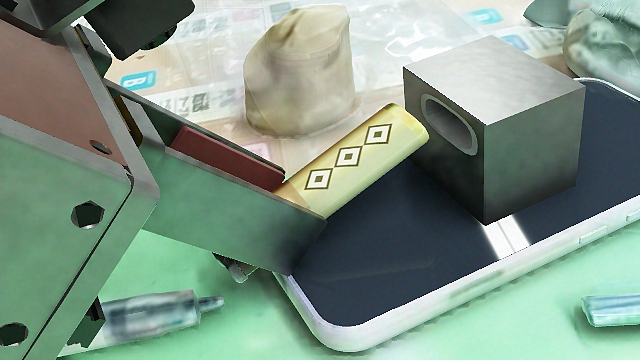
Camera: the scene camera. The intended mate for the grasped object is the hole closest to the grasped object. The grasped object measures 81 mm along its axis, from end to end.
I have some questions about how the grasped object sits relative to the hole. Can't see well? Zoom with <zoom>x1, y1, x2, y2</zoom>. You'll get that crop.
<zoom>190, 0, 480, 290</zoom>
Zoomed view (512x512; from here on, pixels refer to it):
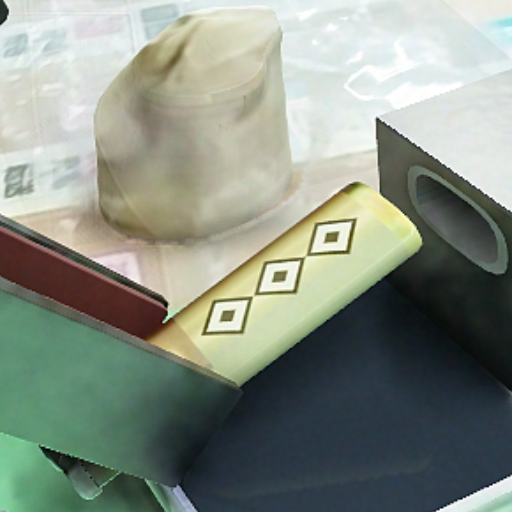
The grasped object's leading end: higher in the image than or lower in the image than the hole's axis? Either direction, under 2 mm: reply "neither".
Higher
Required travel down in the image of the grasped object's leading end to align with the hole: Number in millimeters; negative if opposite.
6
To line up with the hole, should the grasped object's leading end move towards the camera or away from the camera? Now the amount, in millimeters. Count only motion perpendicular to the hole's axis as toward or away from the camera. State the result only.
11 mm towards
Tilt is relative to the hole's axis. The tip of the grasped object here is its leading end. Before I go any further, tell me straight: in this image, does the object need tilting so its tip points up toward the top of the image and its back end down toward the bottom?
No
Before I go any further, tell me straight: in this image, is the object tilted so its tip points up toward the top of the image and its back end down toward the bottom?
Yes
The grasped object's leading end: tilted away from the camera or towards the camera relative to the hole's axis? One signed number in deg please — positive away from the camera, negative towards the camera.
-12
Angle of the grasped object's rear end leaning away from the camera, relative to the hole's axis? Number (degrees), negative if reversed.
12
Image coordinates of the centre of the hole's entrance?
(455, 218)
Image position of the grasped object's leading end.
(390, 210)
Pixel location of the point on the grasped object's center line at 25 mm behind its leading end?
(288, 287)
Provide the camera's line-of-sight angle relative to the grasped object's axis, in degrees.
77
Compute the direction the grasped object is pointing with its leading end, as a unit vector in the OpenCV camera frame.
[0.80, -0.60, 0.08]
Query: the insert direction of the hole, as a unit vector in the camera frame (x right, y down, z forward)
[0.89, -0.35, 0.28]
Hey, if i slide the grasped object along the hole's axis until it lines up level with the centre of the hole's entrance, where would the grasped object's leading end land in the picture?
(419, 199)
